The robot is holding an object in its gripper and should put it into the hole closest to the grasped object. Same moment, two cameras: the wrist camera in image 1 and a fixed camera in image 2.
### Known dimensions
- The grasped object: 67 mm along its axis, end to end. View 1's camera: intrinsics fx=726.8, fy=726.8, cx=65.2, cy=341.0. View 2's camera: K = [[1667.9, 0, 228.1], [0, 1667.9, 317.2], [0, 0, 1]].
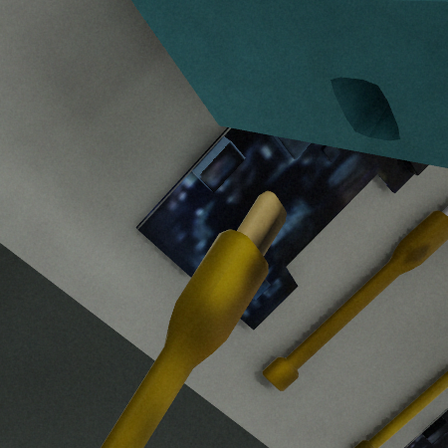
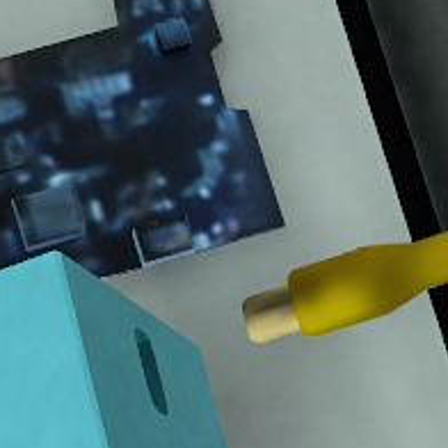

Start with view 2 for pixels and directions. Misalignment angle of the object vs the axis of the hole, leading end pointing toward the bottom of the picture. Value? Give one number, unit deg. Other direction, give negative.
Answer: -1

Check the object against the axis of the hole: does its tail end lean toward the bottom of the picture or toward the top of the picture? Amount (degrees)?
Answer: Down, 1°

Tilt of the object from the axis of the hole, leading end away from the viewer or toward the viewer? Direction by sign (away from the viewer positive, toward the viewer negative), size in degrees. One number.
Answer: 0

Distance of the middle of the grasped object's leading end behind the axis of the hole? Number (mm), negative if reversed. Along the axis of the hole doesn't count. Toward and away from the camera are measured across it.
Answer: 8.1

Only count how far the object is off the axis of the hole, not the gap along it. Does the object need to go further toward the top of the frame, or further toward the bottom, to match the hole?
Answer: Further toward the bottom

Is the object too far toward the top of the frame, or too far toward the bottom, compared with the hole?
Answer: Too far toward the top
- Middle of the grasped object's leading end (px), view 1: [276, 202]
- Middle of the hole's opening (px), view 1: [366, 110]
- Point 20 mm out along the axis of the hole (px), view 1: [280, 251]
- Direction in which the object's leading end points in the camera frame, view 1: [0.54, -0.84, 0.06]
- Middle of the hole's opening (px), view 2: [151, 370]
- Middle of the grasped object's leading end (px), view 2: [246, 322]
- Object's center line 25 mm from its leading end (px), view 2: [426, 263]
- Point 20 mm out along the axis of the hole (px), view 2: [295, 320]
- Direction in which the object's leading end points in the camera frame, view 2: [-0.93, 0.30, 0.22]
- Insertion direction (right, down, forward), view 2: [-0.92, 0.32, 0.21]
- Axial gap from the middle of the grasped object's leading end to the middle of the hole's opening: 12.3 mm
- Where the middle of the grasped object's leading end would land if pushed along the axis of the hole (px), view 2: [161, 352]
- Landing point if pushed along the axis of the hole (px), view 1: [324, 123]

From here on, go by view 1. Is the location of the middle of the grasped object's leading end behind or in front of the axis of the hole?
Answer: Behind
